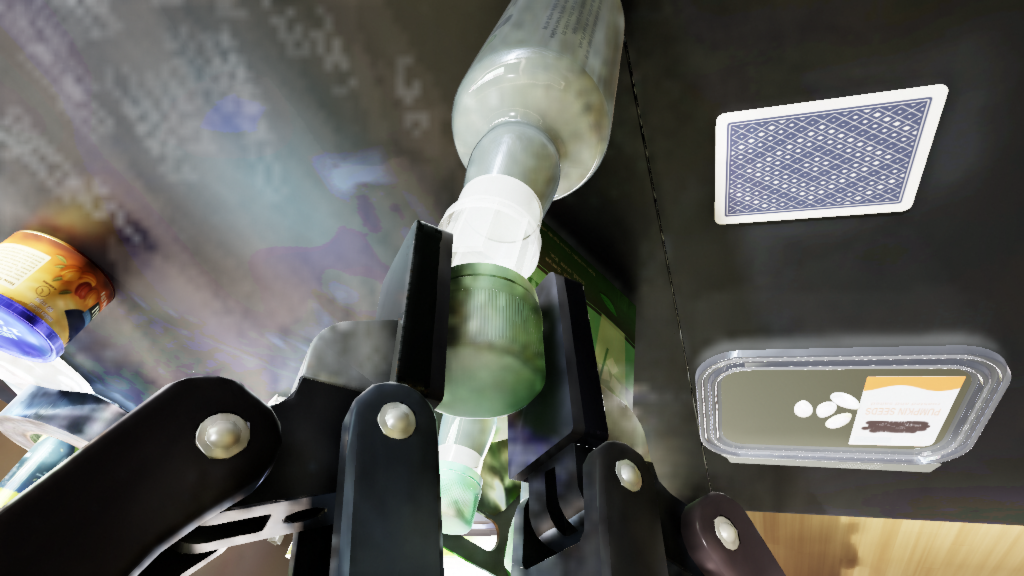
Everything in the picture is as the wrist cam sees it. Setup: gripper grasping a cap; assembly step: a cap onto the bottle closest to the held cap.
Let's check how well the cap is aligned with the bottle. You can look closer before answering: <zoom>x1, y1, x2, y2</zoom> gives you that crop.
<zoom>340, 170, 590, 420</zoom>
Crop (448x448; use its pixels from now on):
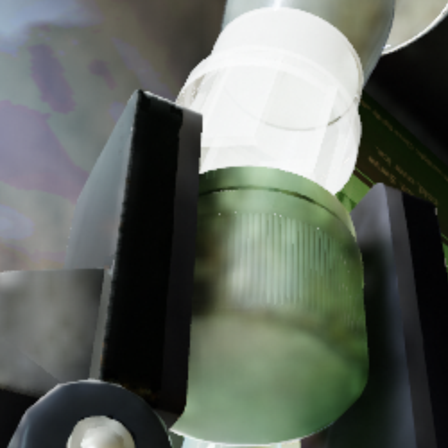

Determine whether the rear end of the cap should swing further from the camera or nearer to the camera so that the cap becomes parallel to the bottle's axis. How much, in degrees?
further, 4 degrees

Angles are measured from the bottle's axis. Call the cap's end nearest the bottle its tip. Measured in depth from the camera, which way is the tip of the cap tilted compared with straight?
Away from the camera

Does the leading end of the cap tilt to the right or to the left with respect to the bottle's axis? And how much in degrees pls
left, 13 degrees

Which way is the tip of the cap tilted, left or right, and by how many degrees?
Left, 13 degrees

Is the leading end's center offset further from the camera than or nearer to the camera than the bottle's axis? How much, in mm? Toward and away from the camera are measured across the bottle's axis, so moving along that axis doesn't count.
further, 1 mm

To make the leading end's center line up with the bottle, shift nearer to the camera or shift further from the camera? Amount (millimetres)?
nearer, 1 mm

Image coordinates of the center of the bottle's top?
[242, 198]

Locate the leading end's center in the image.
[249, 242]

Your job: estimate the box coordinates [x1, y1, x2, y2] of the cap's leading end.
[141, 164, 355, 309]

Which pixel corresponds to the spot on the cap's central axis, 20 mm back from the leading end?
[246, 386]

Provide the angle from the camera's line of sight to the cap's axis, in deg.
47 degrees

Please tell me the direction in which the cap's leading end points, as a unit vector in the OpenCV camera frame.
[-0.03, -0.71, 0.70]

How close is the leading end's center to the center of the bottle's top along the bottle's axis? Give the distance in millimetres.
5 mm

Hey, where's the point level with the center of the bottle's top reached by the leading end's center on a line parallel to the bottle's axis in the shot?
[259, 212]

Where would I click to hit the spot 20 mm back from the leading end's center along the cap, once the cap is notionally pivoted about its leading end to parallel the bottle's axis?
[202, 383]
